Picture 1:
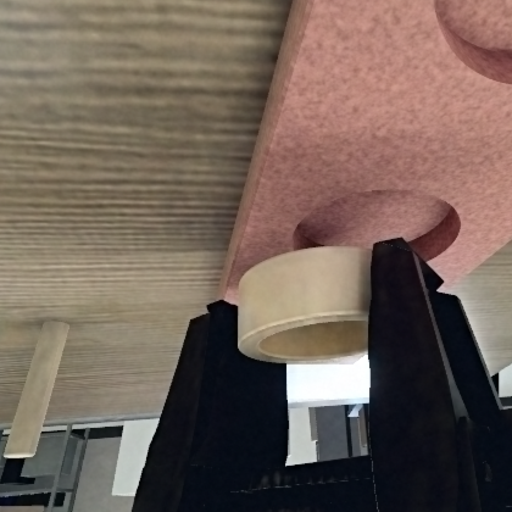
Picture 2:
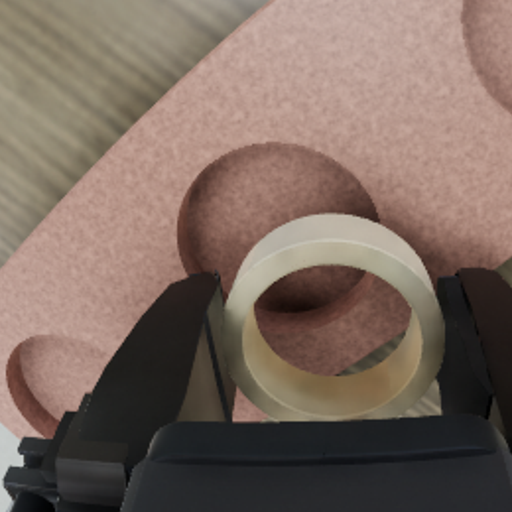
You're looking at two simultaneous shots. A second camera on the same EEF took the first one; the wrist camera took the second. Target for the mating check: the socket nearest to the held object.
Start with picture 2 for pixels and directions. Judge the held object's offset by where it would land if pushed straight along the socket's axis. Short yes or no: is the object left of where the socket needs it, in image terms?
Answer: No

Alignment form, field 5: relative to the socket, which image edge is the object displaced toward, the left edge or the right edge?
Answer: Right edge

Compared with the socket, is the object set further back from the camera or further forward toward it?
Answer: Further back

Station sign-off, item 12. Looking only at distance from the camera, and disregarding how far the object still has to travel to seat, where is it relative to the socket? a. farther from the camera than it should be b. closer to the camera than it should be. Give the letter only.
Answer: a

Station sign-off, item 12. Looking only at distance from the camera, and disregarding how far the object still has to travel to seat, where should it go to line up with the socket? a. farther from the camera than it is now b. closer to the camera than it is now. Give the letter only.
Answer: b

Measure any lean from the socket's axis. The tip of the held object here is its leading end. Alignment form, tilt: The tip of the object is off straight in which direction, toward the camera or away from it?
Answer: The tip is off straight by 3° away from the camera.
